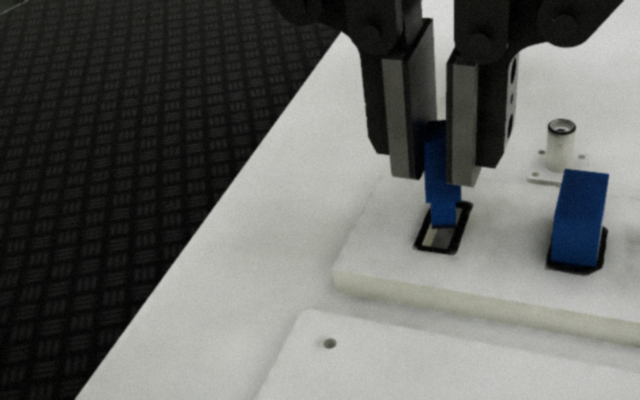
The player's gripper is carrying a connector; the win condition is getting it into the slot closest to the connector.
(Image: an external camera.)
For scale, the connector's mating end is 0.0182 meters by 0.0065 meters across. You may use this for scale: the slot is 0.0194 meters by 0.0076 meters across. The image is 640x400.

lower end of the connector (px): [442, 206]
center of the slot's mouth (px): [442, 225]
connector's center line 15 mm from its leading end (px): [441, 163]
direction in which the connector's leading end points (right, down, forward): [0.11, 0.77, 0.63]
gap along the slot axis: 6 mm
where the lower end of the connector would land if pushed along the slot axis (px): [442, 224]
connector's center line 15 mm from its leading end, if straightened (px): [441, 162]
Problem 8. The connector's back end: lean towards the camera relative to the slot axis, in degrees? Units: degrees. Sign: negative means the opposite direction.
2
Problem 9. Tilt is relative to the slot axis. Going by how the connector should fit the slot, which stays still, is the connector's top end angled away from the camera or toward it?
The top end is angled 2 degrees toward the camera.
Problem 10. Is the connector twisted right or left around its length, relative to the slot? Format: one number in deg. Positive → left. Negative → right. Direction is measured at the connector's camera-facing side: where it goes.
-17
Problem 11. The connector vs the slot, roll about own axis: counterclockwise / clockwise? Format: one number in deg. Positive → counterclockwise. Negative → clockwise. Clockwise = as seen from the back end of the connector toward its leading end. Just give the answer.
17
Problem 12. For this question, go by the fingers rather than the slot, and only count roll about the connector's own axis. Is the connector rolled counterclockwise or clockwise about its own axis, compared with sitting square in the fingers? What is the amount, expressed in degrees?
17 deg counterclockwise
